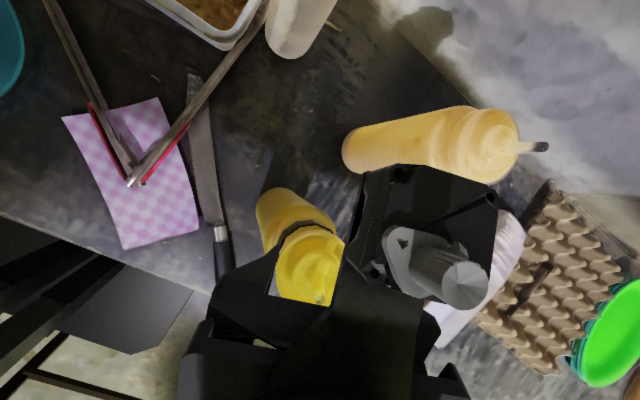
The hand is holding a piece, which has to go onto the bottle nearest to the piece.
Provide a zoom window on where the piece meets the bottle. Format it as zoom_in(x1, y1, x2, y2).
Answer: zoom_in(250, 210, 400, 360)
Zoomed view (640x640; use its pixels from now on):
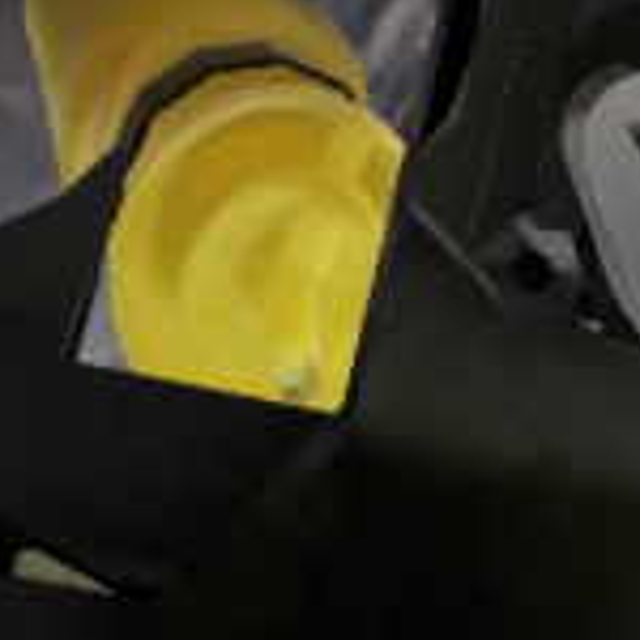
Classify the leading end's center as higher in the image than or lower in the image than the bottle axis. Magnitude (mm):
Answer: 5.5 mm lower
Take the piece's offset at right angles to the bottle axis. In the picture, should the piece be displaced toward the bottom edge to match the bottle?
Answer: No
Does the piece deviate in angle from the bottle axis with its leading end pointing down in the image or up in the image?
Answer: down
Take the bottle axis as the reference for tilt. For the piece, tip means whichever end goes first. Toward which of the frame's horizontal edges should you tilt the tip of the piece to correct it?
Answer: Toward the top edge
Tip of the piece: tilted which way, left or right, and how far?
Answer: 10° to the right
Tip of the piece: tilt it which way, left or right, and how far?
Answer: 10° to the left
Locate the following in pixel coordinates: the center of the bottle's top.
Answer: (257, 194)
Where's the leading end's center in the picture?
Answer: (273, 242)
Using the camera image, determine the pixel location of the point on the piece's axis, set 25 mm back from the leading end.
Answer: (284, 299)
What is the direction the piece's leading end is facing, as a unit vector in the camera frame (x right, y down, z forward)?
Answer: [-0.09, -0.09, 0.99]
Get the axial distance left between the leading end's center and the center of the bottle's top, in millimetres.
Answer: 8.9
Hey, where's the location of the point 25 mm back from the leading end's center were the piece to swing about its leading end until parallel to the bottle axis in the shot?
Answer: (314, 306)
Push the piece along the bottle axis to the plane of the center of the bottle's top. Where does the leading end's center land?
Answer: (260, 223)
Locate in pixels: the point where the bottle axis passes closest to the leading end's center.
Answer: (270, 212)
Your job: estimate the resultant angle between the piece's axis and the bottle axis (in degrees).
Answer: 11
